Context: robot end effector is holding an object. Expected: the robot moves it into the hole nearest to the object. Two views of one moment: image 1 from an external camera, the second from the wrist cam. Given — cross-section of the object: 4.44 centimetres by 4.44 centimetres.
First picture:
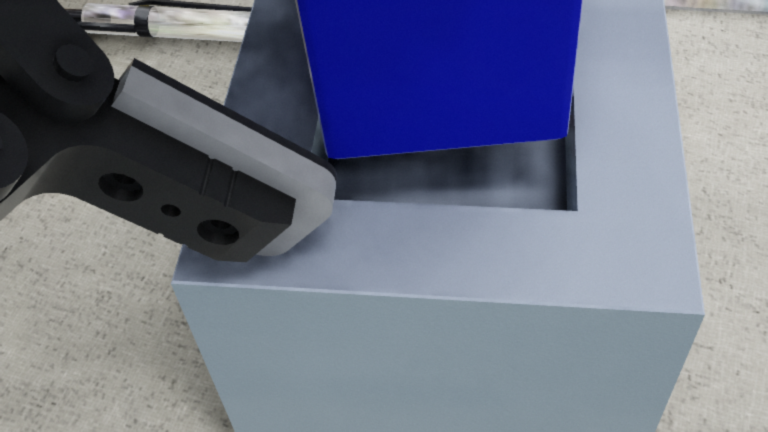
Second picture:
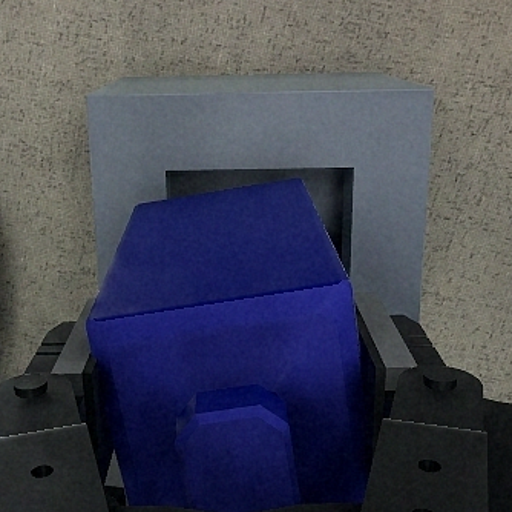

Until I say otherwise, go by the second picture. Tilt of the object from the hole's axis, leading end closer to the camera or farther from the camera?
closer
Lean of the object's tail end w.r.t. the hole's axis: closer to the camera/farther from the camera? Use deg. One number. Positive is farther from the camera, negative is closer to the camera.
+2
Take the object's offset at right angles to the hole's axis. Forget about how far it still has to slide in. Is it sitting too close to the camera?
No
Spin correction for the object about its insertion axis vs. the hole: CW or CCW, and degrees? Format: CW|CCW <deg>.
CW 8
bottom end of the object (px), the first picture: (437, 68)
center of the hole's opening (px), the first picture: (445, 106)
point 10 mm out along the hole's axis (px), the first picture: (445, 68)
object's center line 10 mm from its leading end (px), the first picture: (435, 29)
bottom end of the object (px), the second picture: (231, 270)
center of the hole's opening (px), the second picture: (259, 259)
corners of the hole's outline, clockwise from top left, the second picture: (164, 169), (354, 166), (348, 342), (171, 345)
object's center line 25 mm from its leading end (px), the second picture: (232, 305)
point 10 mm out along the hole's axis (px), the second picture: (261, 270)
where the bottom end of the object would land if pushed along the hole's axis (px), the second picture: (230, 267)
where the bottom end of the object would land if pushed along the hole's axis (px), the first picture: (437, 77)
